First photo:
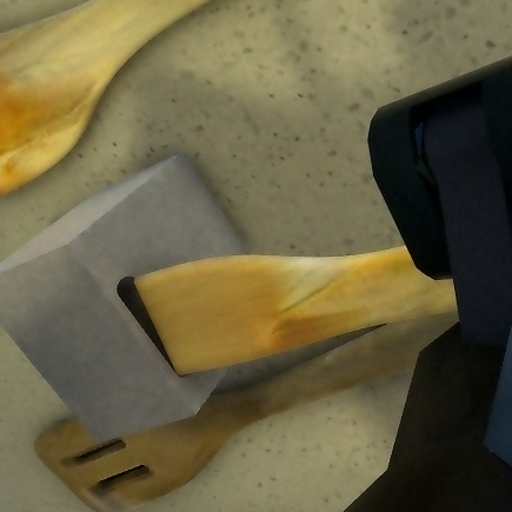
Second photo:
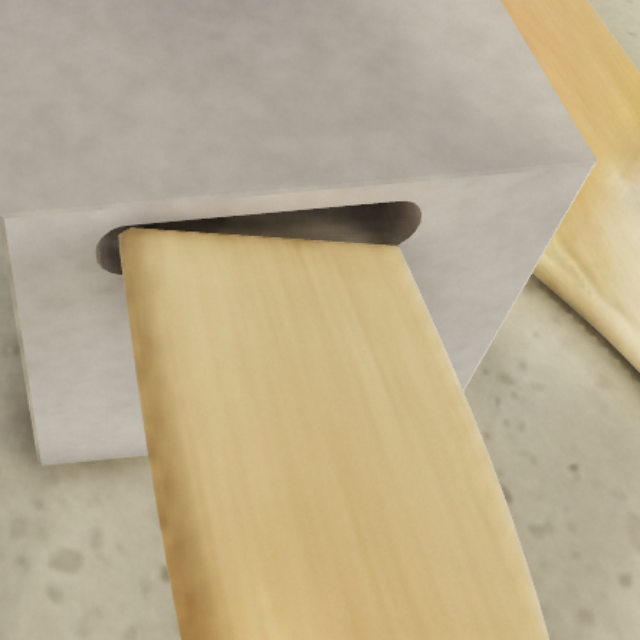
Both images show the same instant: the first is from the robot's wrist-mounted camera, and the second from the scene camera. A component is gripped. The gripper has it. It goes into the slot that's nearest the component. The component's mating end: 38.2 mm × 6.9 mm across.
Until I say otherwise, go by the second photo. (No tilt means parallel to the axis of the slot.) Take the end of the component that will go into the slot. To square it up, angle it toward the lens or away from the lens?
Toward the lens

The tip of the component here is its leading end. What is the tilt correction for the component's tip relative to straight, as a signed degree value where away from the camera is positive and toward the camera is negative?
-8°

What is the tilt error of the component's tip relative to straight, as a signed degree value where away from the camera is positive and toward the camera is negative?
+8°

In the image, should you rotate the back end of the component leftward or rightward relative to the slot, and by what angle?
Leftward, 2°

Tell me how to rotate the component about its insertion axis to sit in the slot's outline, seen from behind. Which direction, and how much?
Counterclockwise, 13 degrees
